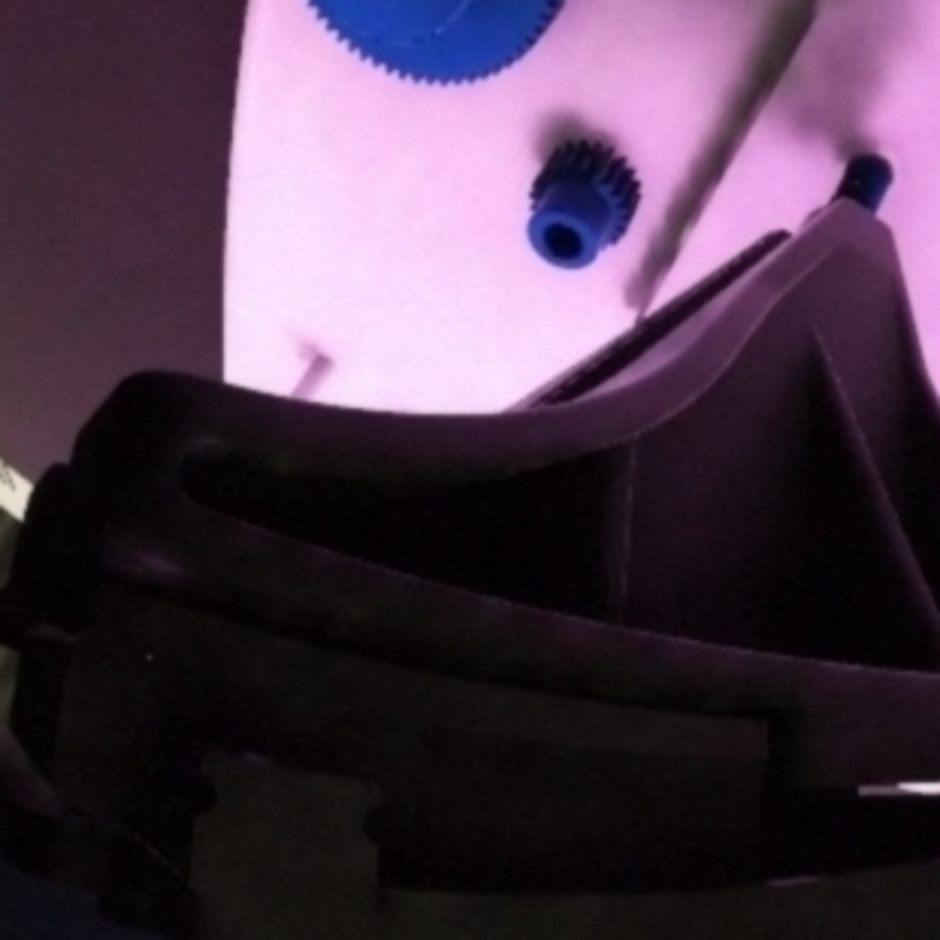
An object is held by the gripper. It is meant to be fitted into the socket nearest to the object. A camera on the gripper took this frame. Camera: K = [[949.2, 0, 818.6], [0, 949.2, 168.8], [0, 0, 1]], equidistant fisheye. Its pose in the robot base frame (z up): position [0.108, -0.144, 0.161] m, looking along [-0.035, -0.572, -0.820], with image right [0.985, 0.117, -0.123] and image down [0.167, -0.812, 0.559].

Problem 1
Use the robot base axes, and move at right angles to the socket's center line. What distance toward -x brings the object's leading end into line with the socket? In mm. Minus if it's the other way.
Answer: 0.0
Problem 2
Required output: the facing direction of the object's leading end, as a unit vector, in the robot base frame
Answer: [0.17, -0.04, -0.98]
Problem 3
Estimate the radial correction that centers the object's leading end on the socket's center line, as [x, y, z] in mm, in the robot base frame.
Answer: [0.0, -0.2, 0.0]
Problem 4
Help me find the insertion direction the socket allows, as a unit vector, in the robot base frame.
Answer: [0.00, 0.00, -1.00]
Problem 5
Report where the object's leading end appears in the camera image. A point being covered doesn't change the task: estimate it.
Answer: x=868, y=175
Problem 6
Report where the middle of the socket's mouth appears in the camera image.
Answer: x=869, y=174
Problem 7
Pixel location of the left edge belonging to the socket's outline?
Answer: x=844, y=170
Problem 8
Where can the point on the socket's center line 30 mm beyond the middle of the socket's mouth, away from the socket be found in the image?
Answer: x=853, y=282
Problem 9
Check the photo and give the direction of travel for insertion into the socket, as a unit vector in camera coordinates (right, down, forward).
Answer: [0.12, -0.56, 0.82]
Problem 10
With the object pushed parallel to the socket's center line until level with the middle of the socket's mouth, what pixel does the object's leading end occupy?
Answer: x=869, y=173
